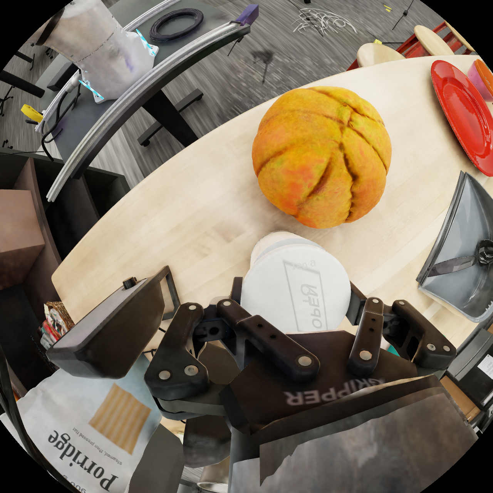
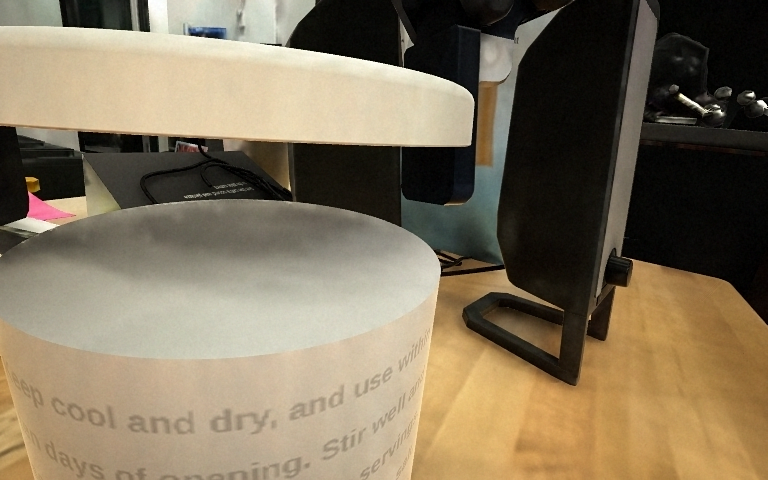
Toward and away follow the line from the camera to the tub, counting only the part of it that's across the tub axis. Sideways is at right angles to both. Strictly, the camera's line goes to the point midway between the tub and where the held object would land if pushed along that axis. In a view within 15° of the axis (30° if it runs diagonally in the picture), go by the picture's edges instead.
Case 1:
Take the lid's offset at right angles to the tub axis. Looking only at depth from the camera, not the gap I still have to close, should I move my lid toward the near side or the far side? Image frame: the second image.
Toward the near side.
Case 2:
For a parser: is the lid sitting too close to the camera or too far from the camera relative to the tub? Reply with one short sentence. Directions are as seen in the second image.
It is too far from the camera.
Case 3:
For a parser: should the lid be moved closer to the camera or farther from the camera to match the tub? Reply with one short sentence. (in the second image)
It should be moved closer to the camera.
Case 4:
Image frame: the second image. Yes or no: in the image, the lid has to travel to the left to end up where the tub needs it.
Yes
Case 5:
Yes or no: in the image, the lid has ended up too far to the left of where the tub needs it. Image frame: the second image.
No
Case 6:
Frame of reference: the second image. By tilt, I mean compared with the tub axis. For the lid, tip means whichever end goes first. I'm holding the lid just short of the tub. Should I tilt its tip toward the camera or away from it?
Away from the camera.
